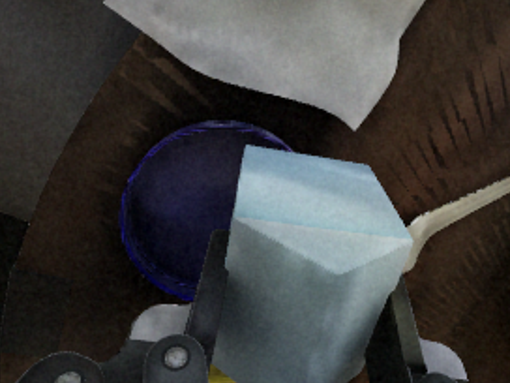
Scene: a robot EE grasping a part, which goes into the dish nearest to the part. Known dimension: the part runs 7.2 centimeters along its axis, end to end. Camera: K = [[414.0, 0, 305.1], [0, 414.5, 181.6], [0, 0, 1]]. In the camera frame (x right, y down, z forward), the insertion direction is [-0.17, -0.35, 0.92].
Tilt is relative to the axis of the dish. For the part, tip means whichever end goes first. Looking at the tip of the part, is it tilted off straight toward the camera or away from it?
Toward

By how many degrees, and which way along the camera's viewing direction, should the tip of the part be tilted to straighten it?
4° away from the camera

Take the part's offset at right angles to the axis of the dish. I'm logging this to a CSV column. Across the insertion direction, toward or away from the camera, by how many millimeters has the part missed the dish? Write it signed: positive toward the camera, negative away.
14.4

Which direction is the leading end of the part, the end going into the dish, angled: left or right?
right

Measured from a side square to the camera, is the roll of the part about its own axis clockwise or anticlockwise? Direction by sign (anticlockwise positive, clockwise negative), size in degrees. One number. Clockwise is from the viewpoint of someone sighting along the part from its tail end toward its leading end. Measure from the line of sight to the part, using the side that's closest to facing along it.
-20
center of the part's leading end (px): (294, 212)
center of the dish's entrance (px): (222, 222)
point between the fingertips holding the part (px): (302, 258)
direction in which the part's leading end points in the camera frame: [-0.10, -0.43, 0.90]
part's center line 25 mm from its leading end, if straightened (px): (305, 242)
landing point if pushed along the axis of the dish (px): (285, 185)
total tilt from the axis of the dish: 6°
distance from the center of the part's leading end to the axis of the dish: 34.1 mm
